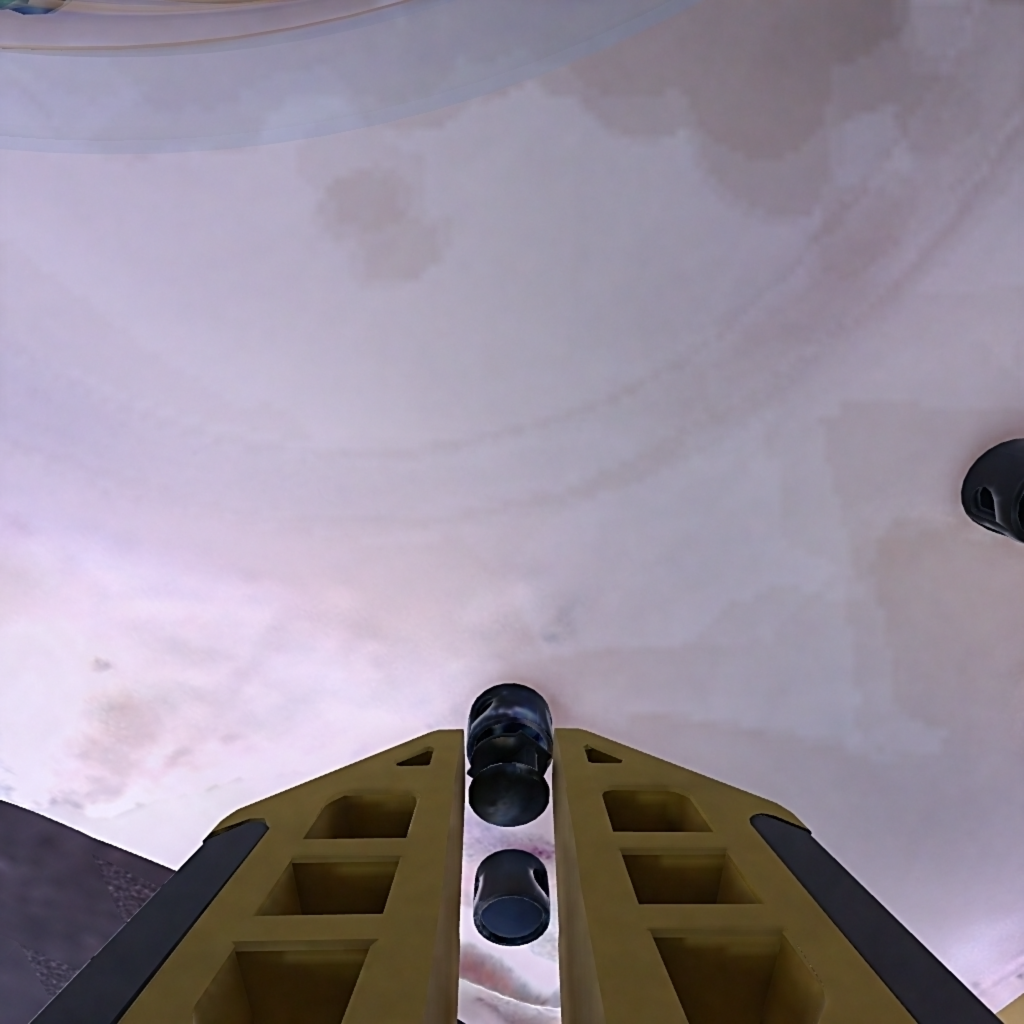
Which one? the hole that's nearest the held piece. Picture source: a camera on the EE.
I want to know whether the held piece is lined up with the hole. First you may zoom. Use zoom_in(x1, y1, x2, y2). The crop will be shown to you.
zoom_in(450, 690, 620, 860)
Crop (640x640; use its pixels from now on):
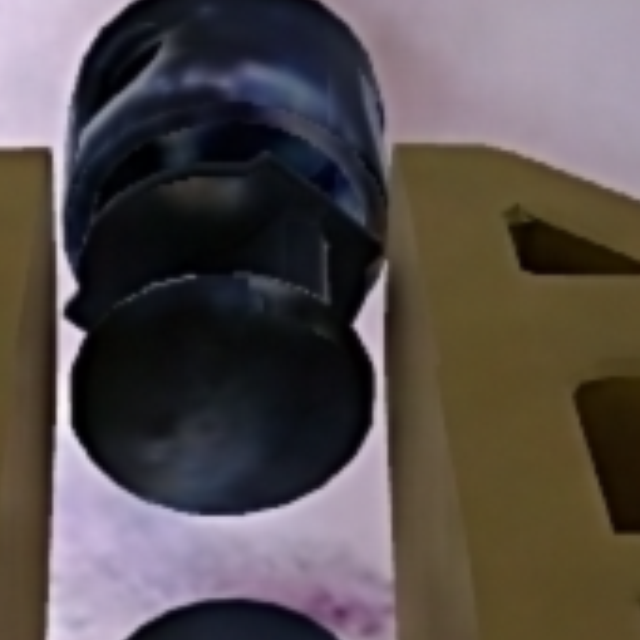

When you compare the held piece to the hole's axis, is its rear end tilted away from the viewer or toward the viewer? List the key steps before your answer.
Leading end at [221, 267]
10 mm back along its center line: [222, 465]
If it were straight, that would be at [222, 450]
The difference has a component of 15.0 px away from the viewer
At about 18.8 px/mm, that's 15.0 / 18.8 = 0.8 mm
Its rear end leans asin(0.8 / 10) = 5° that way, so its leading end points toward the viewer
Answer: Away

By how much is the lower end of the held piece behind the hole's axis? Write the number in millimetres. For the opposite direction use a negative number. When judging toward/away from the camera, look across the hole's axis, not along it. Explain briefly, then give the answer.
Leading end at [221, 267], hole at [227, 238]
Gap along the axis ≈ 5.1 mm
Pushed straight in, it lands at [221, 187]
Its miss has a component of 51.4 px toward the viewer
Scale that way ≈ 16.79 px/mm
Offset = 51.4 / 16.79 = 3.1 mm
Answer: -3.1
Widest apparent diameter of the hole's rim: 274 px
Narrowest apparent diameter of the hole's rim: 220 px
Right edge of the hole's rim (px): [365, 237]
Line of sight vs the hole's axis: 42 degrees
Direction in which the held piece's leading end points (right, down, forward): [-0.01, -0.39, 0.92]
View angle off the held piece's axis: 48 degrees
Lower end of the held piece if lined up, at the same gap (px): [227, 320]
